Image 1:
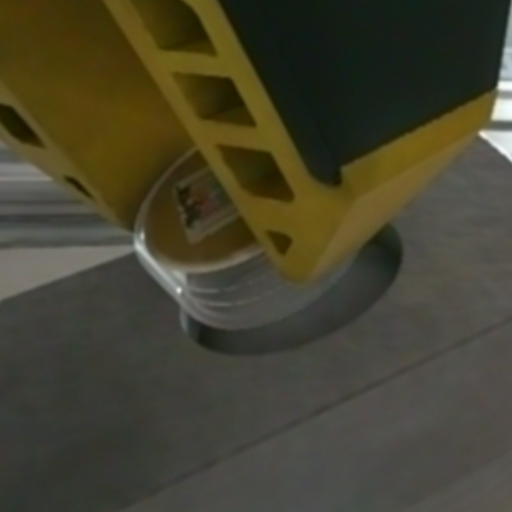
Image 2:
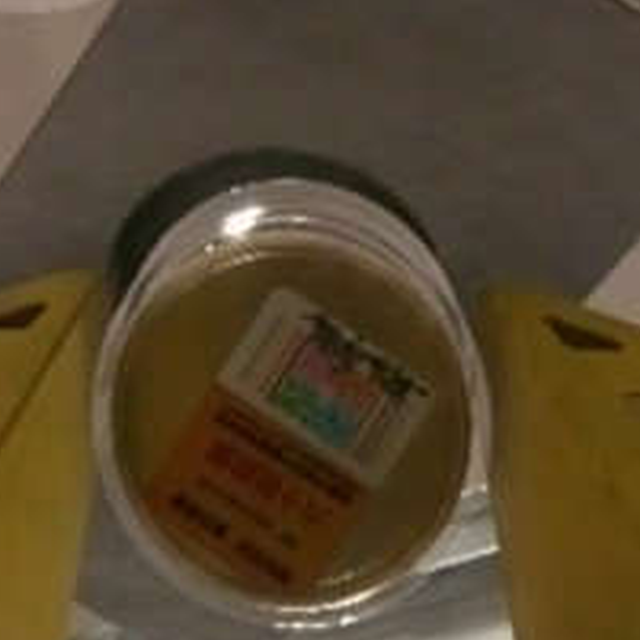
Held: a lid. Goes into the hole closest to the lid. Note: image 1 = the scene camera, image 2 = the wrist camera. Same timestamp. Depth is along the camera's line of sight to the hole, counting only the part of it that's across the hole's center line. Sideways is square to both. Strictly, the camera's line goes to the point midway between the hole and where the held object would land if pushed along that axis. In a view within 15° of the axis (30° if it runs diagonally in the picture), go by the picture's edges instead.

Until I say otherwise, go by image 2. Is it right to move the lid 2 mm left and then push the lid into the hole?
Not yet. Tilt the lid's back end 15.9° away from the camera, pivoting on its leading end. Then make that move, and slide it straight in.
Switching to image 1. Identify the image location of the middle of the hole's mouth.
(294, 271)
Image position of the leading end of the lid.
(275, 238)
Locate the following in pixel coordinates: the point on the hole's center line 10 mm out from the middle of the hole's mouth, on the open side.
(279, 229)
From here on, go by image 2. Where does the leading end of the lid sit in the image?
(291, 353)
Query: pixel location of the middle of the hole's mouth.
(272, 308)
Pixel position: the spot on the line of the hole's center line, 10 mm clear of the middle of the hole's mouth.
(270, 367)
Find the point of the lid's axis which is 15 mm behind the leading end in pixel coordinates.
(288, 421)
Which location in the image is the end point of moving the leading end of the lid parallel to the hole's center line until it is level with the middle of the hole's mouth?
(292, 310)
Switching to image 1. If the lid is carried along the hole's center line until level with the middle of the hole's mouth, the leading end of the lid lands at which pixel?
(286, 268)
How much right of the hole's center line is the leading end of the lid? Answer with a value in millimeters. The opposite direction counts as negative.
-1
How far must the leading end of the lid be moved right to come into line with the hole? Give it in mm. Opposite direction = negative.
1
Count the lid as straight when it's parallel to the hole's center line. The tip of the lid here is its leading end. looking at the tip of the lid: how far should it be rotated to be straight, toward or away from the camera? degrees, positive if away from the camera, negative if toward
-10.2°
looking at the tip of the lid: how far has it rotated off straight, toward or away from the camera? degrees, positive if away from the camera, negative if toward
+10.2°
